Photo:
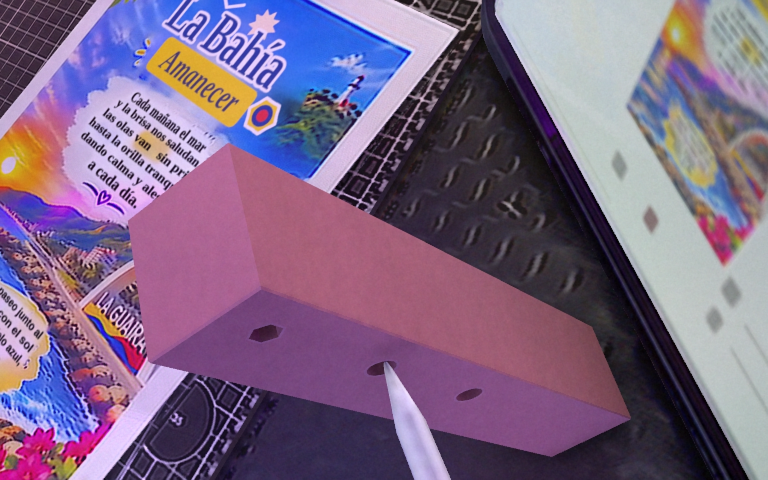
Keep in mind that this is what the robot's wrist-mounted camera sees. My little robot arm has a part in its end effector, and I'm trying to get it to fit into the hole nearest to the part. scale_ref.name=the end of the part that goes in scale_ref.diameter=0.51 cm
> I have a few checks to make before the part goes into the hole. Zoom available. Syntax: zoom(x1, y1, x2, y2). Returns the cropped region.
zoom(310, 260, 530, 480)
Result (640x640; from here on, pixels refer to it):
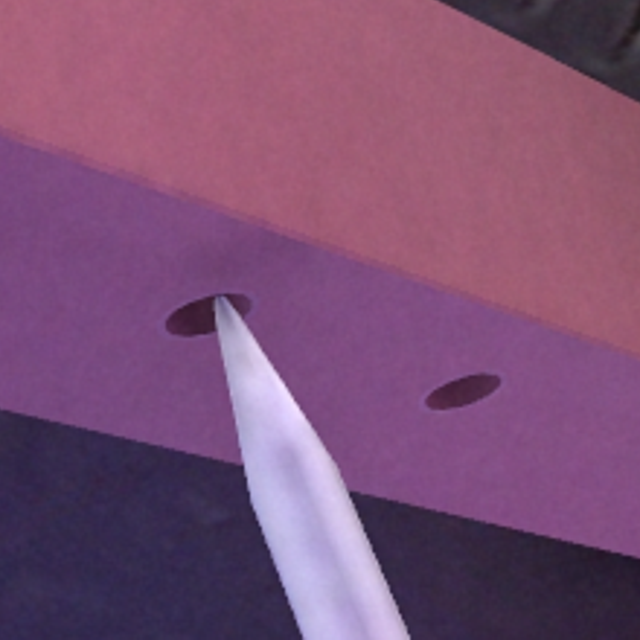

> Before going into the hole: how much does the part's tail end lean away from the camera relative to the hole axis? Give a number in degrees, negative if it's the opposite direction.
-22

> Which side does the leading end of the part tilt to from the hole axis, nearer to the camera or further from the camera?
further

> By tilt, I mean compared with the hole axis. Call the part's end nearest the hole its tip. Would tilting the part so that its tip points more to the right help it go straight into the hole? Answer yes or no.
yes

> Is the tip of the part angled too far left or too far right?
Too far left

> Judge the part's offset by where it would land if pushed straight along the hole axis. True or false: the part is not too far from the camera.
True

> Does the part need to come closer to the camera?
No.
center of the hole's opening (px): x=208, y=315
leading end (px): x=219, y=300
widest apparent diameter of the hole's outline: 91 px
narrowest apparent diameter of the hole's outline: 36 px
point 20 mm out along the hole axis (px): x=278, y=556
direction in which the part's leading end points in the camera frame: [-0.27, -0.56, 0.79]
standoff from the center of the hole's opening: 3.1 mm
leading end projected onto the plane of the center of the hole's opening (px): x=208, y=263
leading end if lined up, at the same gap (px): x=218, y=351
